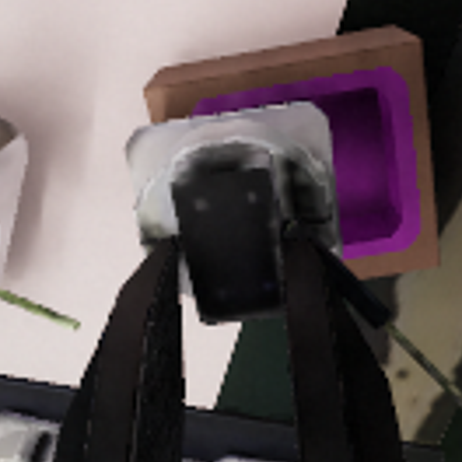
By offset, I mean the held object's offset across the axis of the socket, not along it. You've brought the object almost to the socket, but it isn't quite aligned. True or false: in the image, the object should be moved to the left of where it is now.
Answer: False
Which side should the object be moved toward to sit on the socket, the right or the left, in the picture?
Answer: right
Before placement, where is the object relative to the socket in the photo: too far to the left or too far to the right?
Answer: It's too far to the left.
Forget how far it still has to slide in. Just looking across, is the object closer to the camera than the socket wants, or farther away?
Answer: closer
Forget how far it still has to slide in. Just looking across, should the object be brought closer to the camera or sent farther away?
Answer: farther away
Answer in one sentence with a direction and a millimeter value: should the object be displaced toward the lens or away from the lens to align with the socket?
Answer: It should be displaced 3.6 mm away from the lens.
